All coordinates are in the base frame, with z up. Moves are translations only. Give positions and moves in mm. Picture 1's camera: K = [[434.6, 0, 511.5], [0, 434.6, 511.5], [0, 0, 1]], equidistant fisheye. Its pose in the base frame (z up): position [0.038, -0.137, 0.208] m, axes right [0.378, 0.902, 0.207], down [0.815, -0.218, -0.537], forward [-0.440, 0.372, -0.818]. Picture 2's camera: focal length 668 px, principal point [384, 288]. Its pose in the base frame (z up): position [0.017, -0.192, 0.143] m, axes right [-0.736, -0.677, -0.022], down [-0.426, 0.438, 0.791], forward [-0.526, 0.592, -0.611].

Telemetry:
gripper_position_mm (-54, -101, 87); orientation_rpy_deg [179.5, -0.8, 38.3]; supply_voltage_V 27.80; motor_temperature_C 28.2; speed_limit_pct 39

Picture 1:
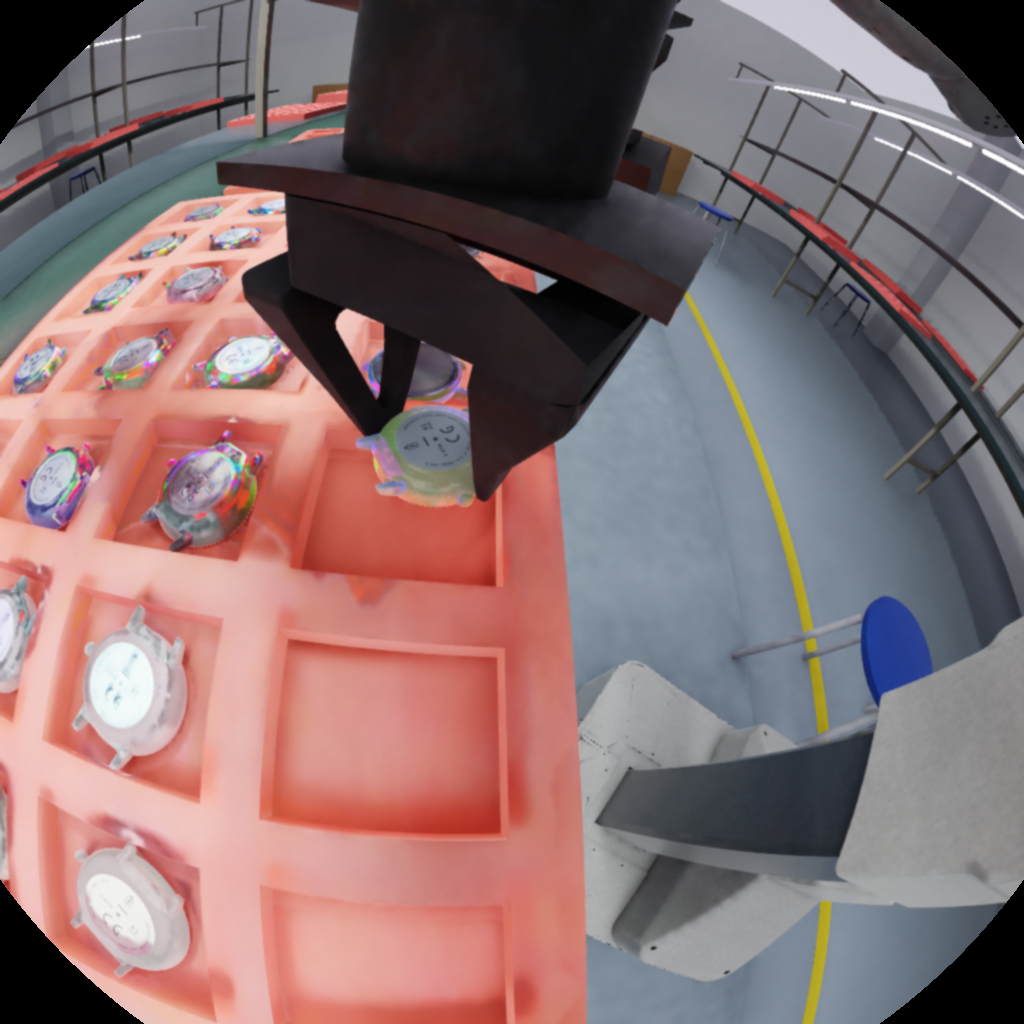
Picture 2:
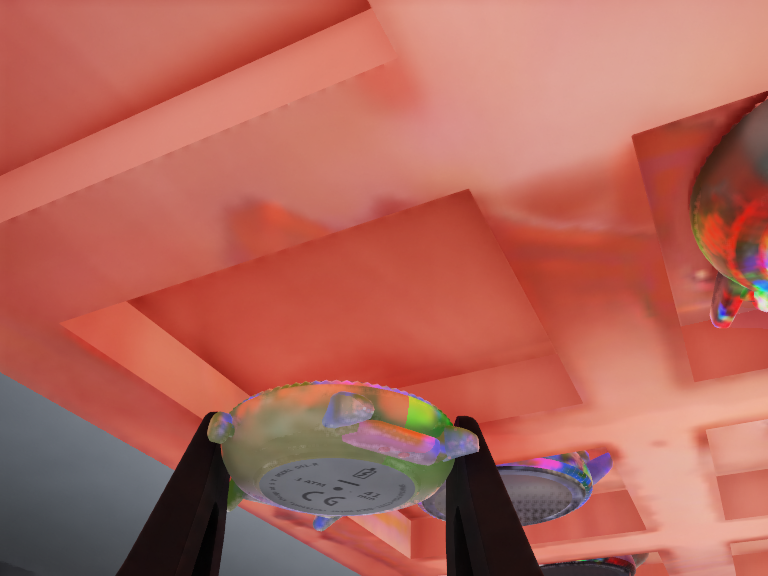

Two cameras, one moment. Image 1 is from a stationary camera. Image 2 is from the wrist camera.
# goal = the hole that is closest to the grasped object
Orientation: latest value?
[179.5, -0.8, 38.3]

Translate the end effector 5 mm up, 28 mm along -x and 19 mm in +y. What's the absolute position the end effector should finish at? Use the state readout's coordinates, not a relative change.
(-82, -82, 92)
